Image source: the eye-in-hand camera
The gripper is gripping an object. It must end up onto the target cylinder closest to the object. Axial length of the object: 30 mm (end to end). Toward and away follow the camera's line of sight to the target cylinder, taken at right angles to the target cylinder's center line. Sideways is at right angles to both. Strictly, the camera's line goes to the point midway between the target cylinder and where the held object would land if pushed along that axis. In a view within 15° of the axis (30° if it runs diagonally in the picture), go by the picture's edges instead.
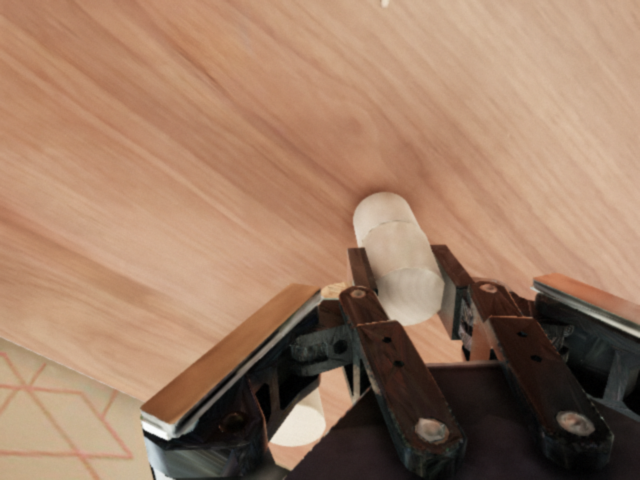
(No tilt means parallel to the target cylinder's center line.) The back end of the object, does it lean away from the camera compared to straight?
Yes

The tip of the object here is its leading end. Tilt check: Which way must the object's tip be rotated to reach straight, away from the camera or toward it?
The tip must be rotated 3° away from the camera.

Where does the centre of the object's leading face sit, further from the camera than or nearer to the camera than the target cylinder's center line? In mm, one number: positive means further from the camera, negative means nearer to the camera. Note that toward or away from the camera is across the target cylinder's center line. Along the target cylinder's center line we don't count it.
-3

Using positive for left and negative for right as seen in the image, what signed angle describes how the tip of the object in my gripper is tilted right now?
-2°

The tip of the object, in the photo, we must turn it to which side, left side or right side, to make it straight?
left

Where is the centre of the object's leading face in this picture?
(394, 249)

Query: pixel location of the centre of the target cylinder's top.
(392, 249)

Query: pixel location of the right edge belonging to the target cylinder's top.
(425, 238)

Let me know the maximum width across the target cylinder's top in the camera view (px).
67 px

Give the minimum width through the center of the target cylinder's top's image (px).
55 px

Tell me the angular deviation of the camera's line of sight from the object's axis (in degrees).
37 degrees

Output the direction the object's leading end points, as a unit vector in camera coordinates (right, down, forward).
[-0.02, -0.56, 0.83]

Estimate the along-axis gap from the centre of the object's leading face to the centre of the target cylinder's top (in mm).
4 mm

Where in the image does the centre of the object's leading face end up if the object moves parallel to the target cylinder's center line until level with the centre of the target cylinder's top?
(392, 244)

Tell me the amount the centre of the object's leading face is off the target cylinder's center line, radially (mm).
3 mm
